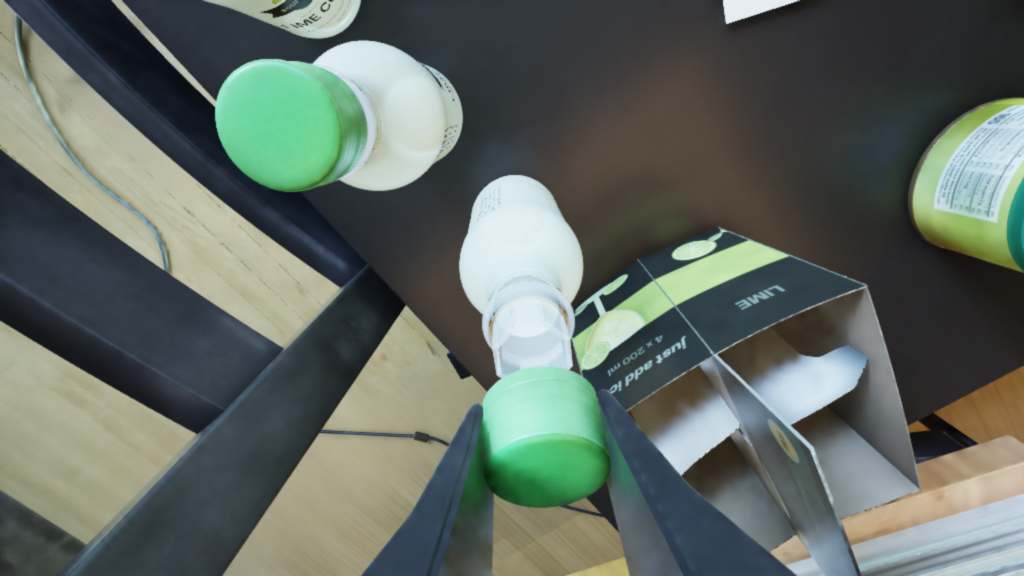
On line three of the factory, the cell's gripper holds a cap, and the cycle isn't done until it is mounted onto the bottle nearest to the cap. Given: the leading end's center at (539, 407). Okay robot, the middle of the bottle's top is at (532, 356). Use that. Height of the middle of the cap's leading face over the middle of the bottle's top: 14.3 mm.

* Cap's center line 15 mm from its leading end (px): (547, 467)
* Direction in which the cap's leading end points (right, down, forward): [-0.05, -0.57, 0.82]
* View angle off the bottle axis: 30 degrees
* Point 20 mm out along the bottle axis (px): (539, 405)
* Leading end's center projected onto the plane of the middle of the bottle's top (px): (535, 372)
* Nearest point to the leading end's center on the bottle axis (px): (537, 390)
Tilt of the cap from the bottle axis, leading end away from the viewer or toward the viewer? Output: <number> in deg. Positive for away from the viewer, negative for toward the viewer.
-14
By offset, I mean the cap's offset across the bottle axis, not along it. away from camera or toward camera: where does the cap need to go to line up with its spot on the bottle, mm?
toward camera, 4.6 mm
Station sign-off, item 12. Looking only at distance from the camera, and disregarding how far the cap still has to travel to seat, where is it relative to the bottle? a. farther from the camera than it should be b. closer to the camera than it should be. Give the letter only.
a
